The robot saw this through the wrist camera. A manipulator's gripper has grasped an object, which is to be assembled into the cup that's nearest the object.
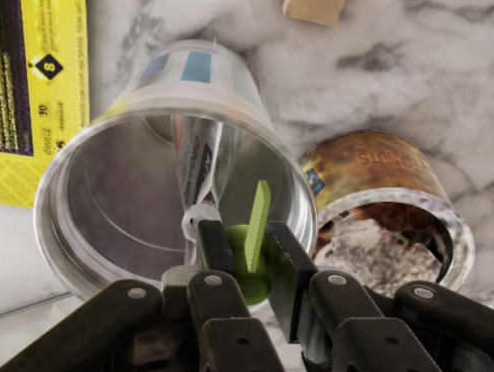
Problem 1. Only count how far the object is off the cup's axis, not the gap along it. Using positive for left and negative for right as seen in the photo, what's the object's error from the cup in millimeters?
-23.3 mm

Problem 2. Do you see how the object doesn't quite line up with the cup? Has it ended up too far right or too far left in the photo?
It's ended up too far right.

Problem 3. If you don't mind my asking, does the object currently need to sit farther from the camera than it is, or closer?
farther

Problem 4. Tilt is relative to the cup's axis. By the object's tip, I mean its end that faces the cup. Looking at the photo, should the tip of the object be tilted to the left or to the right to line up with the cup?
To the right.

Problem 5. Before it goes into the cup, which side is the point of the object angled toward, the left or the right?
It's angled toward the left.

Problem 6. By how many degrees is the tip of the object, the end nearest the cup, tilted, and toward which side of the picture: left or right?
6° to the left
